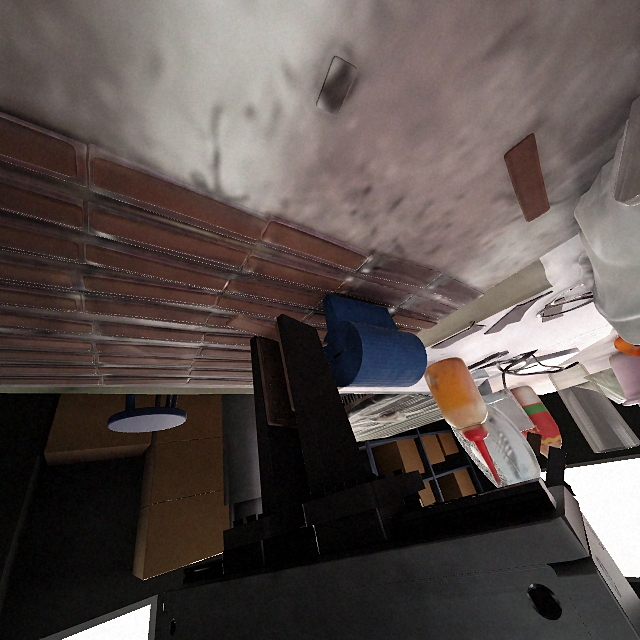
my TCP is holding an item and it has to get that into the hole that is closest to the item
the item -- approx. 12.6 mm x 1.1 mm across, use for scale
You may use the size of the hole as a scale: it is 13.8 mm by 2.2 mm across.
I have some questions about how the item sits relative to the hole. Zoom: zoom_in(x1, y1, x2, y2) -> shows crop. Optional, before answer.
zoom_in(250, 280, 410, 440)
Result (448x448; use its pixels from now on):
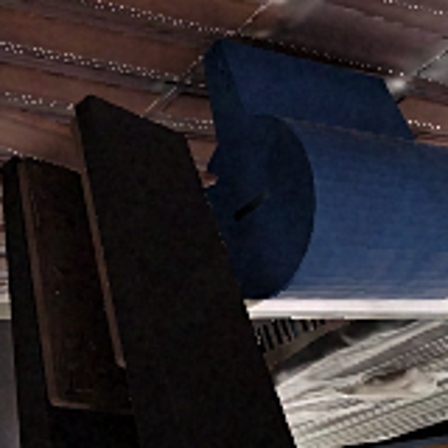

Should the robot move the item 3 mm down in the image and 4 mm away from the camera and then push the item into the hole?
No. That move goes the wrong way. Tilt the item's rear end 7.3 degrees down in the image and 14.9 degrees away from the camera, pivoting on its leading end. Turn it 5.5 degrees counterclockwise, as seen from its rear end. Move the item 3 mm down in the image and 4 mm towards the camera. Then slide it straight in.

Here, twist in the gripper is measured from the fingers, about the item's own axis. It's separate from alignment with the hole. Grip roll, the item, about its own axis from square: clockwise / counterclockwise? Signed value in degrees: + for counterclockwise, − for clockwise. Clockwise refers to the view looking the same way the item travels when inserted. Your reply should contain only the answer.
-9.2
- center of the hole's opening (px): [251, 205]
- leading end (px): [199, 188]
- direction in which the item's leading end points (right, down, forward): [0.63, 0.27, 0.73]
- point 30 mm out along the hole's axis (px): [137, 195]
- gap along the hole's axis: 12 mm
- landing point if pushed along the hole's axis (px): [242, 193]
